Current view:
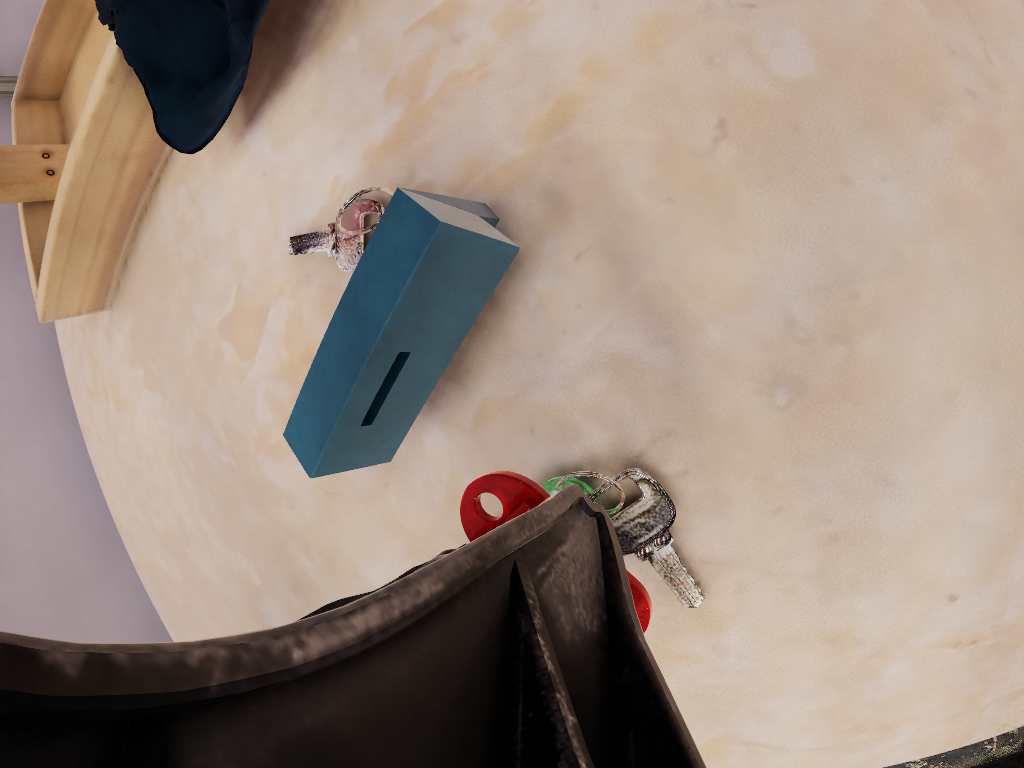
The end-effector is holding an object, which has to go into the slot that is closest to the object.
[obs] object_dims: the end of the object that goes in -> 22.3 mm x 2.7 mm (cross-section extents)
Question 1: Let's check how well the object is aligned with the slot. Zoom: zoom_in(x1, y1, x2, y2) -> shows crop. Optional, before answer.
zoom_in(280, 250, 590, 560)
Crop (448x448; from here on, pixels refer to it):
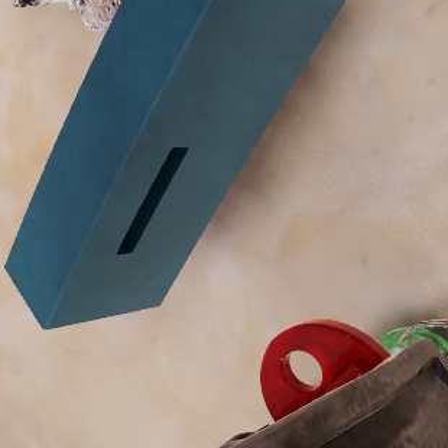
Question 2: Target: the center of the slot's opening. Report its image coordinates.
x=150, y=203
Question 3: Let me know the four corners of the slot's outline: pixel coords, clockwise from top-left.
x=172, y=147, x=189, y=147, x=132, y=252, x=115, y=255
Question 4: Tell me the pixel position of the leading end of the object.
x=275, y=337
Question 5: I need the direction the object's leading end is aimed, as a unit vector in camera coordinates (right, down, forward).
[-0.71, -0.68, 0.19]
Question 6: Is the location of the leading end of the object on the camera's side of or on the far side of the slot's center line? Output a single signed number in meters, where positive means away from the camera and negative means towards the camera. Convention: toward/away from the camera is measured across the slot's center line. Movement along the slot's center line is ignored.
-0.0024
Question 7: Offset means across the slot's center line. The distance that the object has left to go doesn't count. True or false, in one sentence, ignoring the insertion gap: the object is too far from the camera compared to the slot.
False, it is not too far from the camera.
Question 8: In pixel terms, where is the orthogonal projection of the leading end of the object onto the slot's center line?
x=272, y=346
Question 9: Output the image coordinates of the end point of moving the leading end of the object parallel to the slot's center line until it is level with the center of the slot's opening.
x=151, y=192
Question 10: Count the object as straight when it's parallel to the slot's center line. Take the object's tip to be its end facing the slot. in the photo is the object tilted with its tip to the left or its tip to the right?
left
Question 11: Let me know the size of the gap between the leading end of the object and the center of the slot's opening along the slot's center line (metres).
0.0328
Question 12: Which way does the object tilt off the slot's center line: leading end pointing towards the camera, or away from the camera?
Towards
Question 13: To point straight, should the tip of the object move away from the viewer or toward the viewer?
away
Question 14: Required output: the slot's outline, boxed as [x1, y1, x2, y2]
[115, 147, 189, 255]
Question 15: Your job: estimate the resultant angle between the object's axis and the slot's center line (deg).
11.9
